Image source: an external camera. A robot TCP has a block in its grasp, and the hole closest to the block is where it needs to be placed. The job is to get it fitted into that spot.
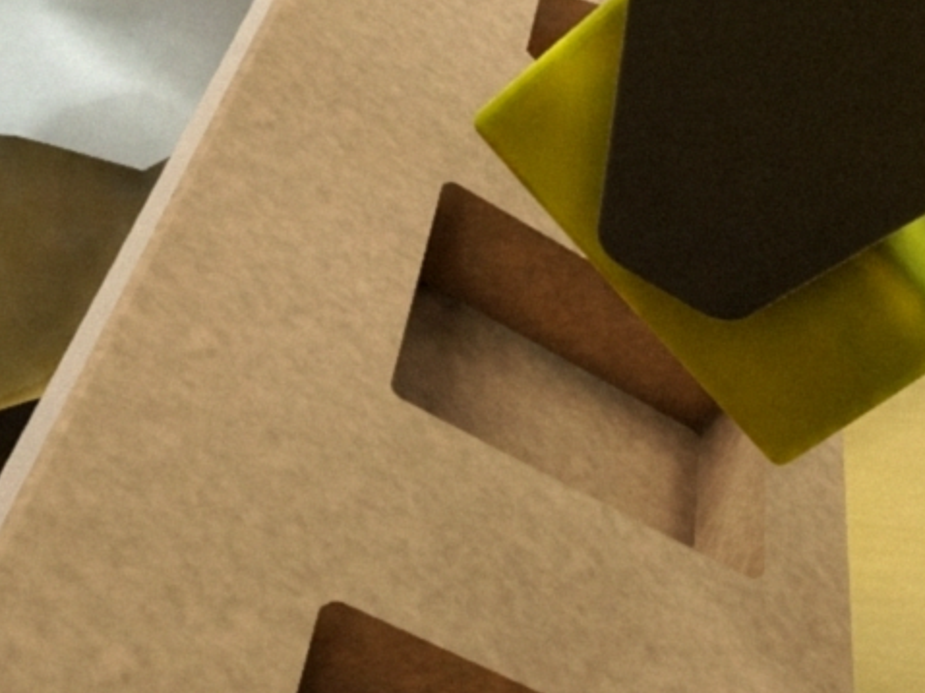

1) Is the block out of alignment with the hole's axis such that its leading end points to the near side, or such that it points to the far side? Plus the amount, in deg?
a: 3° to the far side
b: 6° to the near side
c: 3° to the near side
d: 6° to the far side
a
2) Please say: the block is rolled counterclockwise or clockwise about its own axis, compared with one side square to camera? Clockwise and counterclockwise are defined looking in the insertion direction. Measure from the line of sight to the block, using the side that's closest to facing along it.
counterclockwise
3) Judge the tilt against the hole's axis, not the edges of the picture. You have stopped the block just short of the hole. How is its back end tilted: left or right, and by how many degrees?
Right, 9°
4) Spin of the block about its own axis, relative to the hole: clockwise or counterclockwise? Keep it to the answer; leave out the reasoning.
clockwise
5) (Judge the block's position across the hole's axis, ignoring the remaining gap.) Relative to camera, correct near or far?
Far
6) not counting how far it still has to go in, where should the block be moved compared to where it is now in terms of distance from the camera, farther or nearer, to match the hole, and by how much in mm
farther, 5 mm
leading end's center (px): (691, 229)
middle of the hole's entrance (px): (599, 374)
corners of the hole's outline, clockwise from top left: (445, 176), (766, 362), (764, 585), (383, 390)
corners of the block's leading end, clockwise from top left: (456, 122), (617, 13), (877, 314), (775, 477)
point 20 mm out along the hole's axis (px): (741, 209)
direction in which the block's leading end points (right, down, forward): [-0.72, 0.51, 0.46]
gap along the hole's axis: 19 mm
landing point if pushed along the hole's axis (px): (555, 387)
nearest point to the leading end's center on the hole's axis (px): (732, 220)
